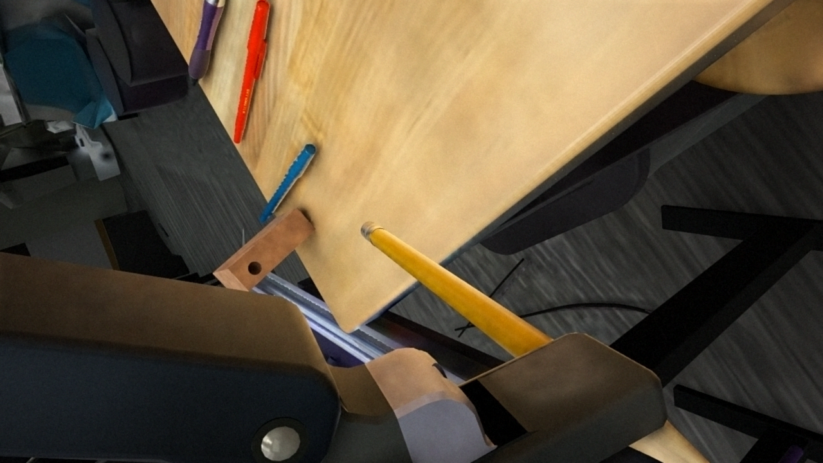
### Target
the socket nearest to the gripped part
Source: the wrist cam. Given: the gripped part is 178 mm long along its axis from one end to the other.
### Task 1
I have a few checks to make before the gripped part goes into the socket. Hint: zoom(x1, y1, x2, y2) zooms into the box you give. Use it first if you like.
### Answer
zoom(210, 140, 450, 380)
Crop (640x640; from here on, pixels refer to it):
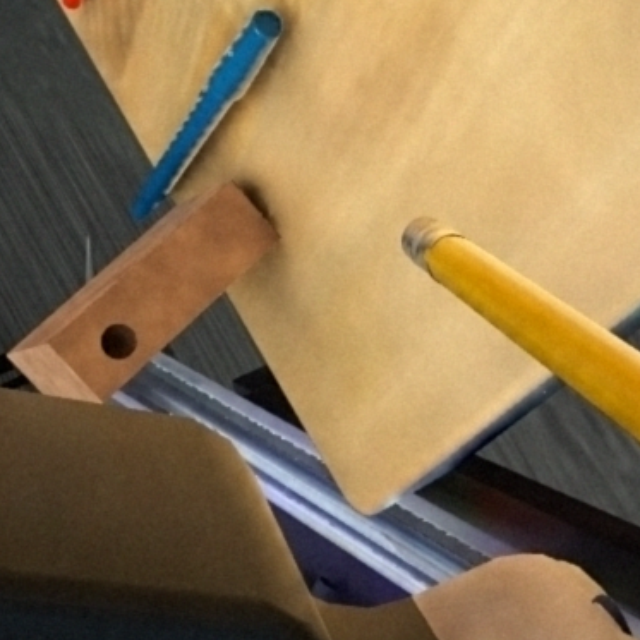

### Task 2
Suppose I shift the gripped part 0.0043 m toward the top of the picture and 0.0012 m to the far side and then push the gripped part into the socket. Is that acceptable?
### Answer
Not yet. That move goes the wrong way. Swing the gripped part's tail end 15° toward the top of the picture and 16° to the far side, pivoting on its leading end. Shift the gripped part 0.0043 m toward the bottom of the picture and 0.0012 m to the far side. Then slide it straight in.
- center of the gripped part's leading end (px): (425, 240)
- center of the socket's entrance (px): (118, 341)
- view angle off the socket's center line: 16°
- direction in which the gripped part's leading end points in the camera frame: [-0.33, -0.19, 0.93]
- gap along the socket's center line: 0.1803 m
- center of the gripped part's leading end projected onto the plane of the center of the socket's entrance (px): (110, 327)
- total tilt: 22°
